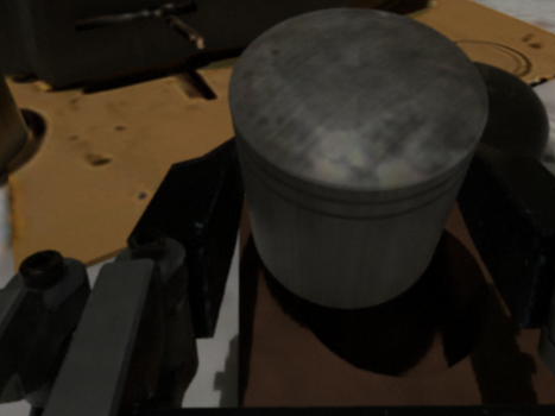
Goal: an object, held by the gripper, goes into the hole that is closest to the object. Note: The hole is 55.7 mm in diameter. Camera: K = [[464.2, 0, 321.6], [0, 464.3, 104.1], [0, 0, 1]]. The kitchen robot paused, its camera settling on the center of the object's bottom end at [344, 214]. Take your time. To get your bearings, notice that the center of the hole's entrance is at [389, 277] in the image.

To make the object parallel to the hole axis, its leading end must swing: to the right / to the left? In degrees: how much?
1.5° right

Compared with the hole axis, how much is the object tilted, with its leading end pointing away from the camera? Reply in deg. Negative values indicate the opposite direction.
13.9

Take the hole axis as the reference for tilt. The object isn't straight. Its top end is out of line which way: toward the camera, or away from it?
toward

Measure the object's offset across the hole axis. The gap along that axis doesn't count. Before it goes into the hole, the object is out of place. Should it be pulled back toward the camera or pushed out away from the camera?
Pulled back

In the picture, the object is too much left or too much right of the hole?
Too much left

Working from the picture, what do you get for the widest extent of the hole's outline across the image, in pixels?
202

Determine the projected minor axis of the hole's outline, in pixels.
164

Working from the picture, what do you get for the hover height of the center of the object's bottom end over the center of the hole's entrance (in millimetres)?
12.3

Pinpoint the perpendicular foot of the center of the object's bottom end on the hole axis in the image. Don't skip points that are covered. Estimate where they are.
[394, 248]

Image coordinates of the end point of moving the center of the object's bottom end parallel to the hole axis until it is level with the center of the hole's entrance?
[342, 243]

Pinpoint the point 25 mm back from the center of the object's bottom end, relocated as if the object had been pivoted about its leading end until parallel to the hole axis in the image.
[350, 146]
